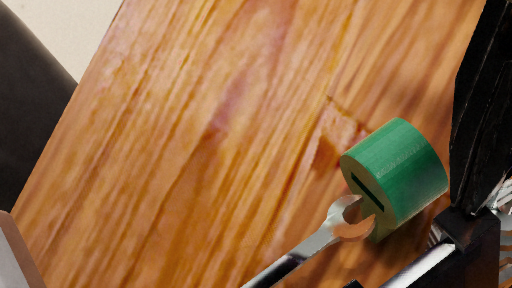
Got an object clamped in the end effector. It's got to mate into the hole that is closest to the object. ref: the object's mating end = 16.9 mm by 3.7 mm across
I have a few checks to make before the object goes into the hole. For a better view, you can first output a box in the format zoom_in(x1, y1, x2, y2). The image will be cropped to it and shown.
zoom_in(250, 48, 490, 288)
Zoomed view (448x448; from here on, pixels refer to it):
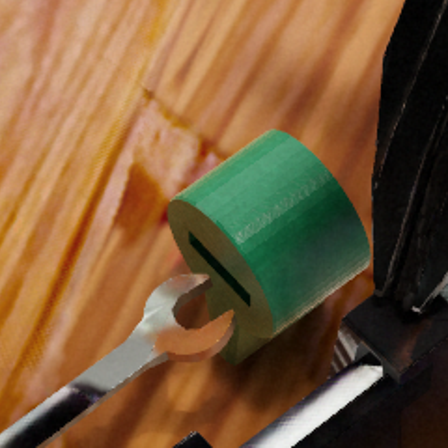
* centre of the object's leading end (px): (222, 294)
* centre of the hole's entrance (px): (219, 269)
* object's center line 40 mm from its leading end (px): (52, 419)
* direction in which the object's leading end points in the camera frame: [0.81, -0.58, 0.11]
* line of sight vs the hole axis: 72°
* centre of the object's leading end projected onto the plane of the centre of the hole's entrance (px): (228, 290)
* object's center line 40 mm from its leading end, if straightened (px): (56, 414)

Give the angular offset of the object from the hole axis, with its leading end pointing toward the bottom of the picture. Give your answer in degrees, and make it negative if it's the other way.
0

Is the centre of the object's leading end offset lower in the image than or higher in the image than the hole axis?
lower

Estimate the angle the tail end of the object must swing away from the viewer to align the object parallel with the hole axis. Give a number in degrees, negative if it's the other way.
-9

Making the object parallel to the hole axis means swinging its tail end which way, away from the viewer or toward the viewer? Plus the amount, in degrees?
toward, 9°

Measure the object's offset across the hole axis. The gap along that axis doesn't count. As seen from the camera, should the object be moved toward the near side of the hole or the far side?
near

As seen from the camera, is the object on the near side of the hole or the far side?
far
